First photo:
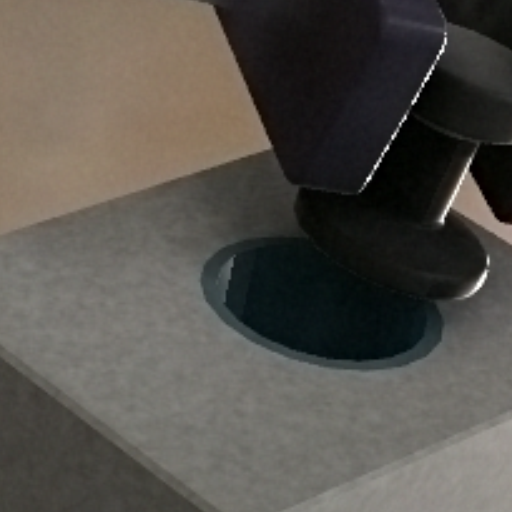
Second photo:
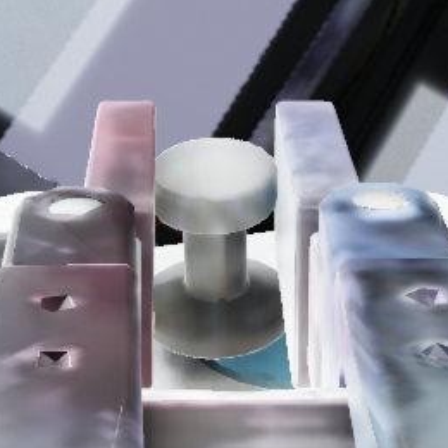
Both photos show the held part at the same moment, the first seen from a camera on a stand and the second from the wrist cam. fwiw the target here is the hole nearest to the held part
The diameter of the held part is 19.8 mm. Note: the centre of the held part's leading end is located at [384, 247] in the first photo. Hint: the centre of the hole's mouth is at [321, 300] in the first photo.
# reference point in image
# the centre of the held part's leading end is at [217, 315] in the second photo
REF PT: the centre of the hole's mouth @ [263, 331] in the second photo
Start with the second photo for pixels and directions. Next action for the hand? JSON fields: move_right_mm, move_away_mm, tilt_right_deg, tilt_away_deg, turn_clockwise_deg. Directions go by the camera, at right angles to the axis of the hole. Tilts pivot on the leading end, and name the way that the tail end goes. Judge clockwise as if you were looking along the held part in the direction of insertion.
{"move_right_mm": 6.4, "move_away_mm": 4.5, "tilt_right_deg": 11, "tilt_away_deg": 2, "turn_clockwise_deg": 0}
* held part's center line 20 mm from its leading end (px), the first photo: [465, 74]
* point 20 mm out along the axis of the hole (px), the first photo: [364, 123]
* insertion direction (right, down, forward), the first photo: [-0.14, 0.90, 0.42]
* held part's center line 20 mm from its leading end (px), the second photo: [213, 180]
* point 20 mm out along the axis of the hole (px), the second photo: [293, 203]
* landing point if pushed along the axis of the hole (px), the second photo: [212, 340]
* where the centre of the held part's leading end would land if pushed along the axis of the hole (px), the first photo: [375, 281]
